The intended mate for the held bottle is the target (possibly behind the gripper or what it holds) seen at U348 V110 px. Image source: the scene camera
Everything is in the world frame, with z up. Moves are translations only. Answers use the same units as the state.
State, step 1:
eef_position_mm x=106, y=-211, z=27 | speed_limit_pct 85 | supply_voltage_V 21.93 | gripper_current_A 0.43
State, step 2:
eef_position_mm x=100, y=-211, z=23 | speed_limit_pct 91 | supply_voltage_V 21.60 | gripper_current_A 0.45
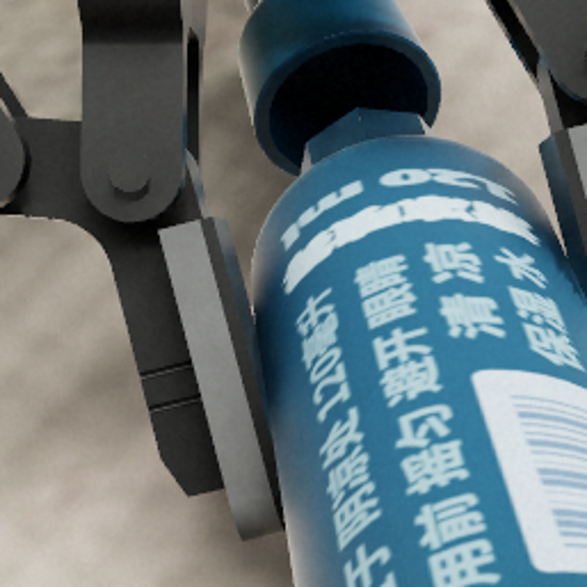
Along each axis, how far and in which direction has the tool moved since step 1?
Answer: x=-6, y=0, z=-4

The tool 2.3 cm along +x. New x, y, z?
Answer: x=123, y=-211, z=23
